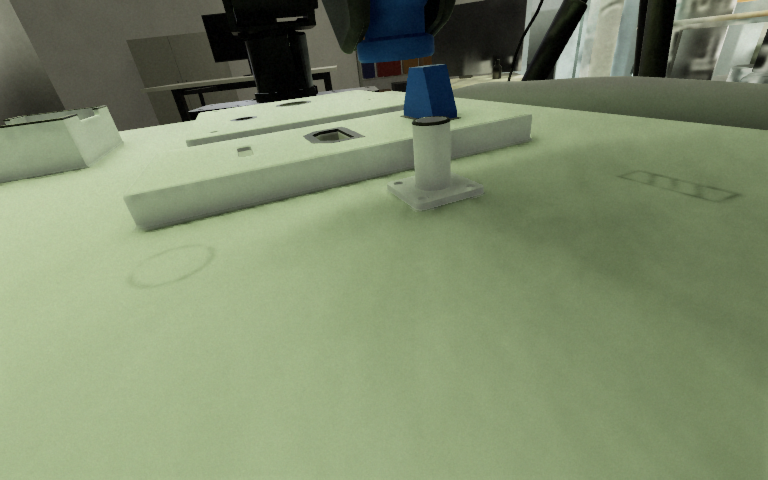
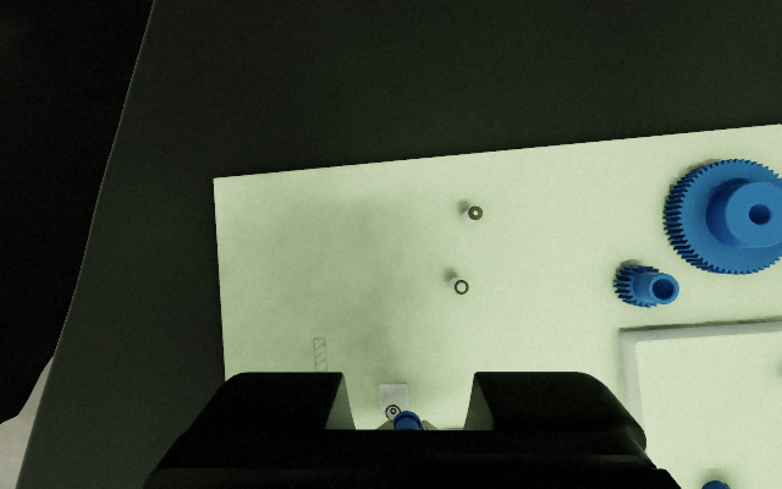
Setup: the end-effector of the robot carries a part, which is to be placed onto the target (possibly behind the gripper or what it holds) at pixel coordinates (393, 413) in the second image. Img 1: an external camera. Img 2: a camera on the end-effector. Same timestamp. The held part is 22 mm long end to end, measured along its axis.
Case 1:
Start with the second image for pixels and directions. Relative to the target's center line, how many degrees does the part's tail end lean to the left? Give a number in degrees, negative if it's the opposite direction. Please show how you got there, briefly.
Leading end at (406, 425)
10 mm back along its center line: (407, 437)
If it were straight, that would be at (407, 438)
The difference has a component of 0.1 px to the right
At about 2.2 px/mm, that's 0.1 / 2.2 = 0.0 mm
Its tail end leans asin(0.0 / 10) = 0° that way
Final answer: 0
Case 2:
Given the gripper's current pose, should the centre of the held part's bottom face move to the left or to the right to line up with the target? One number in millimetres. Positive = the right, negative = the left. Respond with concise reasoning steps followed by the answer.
Leading end at (406, 425), target at (393, 413)
Gap along the axis ≈ 12.4 mm
Pushed straight on, it lands at (406, 412)
Its miss has a component of 13.6 px to the right
Scale that way ≈ 1.89 px/mm
Offset = 13.6 / 1.89 = 7.2 mm
Final answer: -7.2
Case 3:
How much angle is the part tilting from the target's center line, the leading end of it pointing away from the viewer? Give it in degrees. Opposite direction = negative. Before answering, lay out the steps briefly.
If it were straight, the part would be seen about 29° from end-on
It's seen about 27° from end-on
Its tail end leans 29 - 27 = 2° toward the viewer, so its leading end points away from the viewer
Final answer: +2
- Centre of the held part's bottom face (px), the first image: (396, 58)
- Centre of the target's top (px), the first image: (430, 119)
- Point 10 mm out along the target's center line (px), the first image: (429, 68)
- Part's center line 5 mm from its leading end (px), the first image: (394, 28)
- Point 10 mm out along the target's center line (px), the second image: (392, 423)
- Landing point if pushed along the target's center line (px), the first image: (401, 124)
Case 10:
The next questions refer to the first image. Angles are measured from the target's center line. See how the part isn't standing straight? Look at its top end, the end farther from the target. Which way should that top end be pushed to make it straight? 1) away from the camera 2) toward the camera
1
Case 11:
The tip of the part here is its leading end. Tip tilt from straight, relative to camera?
2° away from the camera.
